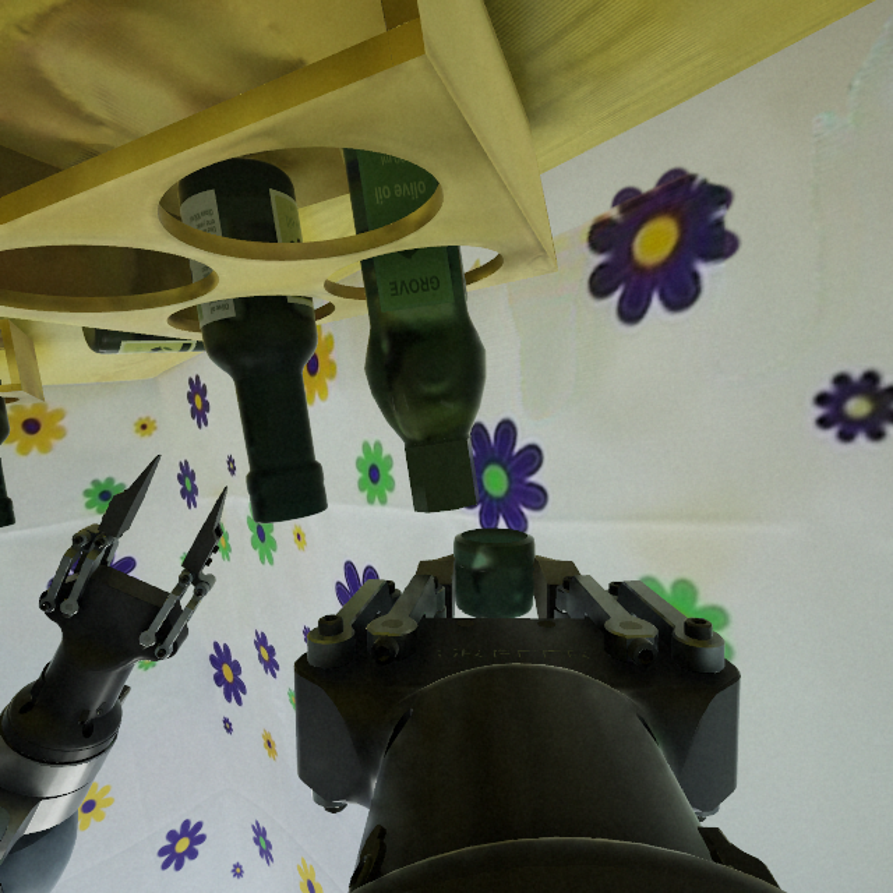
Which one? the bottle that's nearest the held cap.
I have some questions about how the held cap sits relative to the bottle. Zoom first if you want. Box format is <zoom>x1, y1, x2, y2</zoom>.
<zoom>380, 380, 660, 660</zoom>
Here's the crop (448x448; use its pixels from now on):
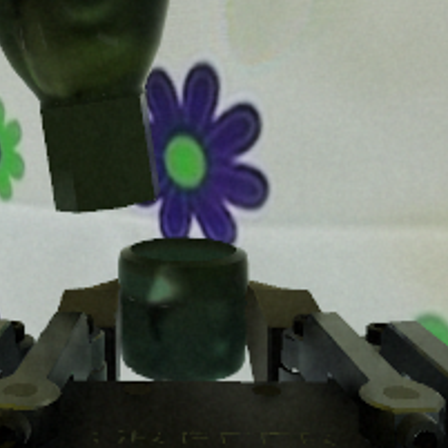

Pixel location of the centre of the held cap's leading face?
x=182, y=248

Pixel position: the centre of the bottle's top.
x=108, y=201

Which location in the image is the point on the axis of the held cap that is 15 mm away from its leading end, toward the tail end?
x=183, y=308

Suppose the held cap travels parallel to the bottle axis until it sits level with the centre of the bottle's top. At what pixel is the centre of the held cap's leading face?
x=174, y=192

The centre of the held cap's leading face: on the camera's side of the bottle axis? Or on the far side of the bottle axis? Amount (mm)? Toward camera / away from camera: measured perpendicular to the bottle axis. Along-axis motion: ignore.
Hard to tell from this view: somewhere between 12.0 mm to the camera's side and 2.0 mm to the far side. A closer look or another angle would help.

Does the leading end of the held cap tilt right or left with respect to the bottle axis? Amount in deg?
8° right

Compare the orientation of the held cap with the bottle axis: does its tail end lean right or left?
Left

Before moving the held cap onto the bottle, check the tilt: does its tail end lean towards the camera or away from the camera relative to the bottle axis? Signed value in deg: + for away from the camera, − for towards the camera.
1

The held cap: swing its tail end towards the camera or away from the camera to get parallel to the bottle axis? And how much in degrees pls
1° towards

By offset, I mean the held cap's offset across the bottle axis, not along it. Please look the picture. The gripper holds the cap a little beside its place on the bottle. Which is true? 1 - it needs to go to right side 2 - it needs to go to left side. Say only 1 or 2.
2

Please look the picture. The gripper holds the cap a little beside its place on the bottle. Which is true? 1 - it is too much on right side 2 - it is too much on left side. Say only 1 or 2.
1
